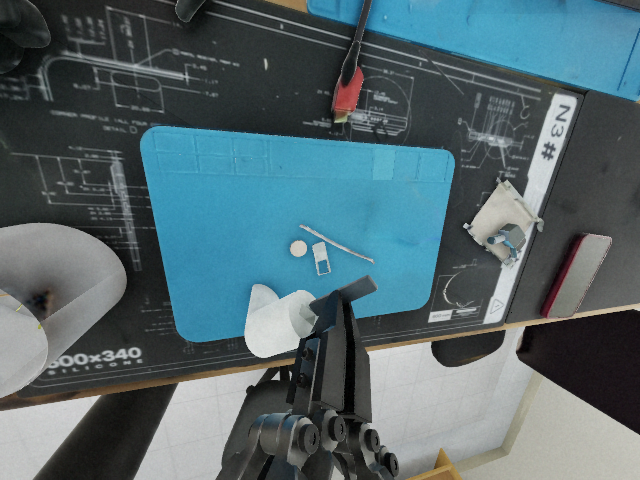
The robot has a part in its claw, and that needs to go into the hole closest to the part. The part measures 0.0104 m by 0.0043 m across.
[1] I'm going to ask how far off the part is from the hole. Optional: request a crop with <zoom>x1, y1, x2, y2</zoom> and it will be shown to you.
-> <zoom>280, 260, 380, 360</zoom>
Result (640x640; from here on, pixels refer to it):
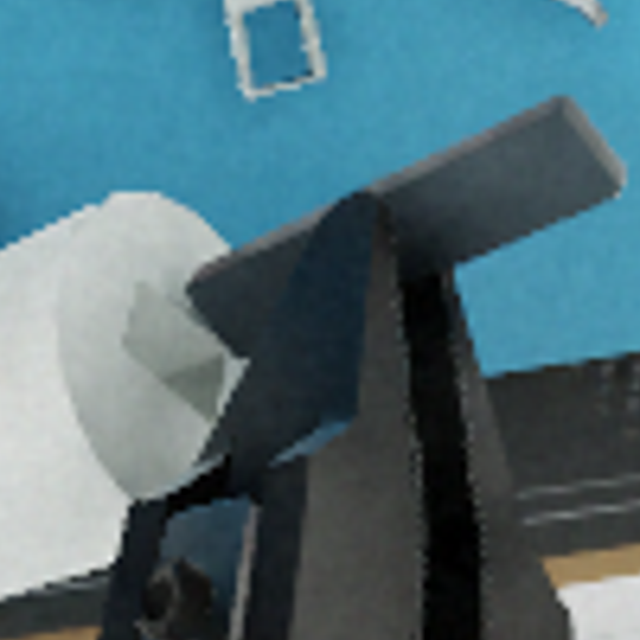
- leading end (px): (214, 315)
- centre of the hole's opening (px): (177, 350)
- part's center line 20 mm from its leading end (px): (351, 251)
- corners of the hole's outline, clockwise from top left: (139, 275), (228, 352), (214, 426), (120, 348)
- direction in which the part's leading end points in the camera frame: [-0.72, 0.50, 0.48]
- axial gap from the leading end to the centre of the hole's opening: 2.4 mm
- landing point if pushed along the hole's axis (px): (198, 321)
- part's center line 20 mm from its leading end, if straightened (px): (358, 255)
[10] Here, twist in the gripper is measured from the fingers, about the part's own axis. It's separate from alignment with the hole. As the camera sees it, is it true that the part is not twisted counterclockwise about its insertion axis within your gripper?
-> Yes
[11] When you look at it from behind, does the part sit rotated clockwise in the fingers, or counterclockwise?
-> clockwise
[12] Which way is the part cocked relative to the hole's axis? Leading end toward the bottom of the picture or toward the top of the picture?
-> down
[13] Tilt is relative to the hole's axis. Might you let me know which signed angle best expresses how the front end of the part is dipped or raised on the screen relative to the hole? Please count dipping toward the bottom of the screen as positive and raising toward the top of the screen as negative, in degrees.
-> +1.8°
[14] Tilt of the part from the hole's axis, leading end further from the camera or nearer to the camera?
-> further
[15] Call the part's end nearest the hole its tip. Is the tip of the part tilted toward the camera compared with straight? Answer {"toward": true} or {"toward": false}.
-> {"toward": false}
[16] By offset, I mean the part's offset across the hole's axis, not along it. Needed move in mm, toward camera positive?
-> 5.1 mm
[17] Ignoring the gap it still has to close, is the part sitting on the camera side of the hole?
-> No
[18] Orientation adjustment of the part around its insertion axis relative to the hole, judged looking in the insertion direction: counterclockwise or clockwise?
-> counterclockwise
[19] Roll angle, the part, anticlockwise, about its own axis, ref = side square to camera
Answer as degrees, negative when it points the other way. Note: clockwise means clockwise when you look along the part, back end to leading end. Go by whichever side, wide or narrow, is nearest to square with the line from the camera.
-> 22.5
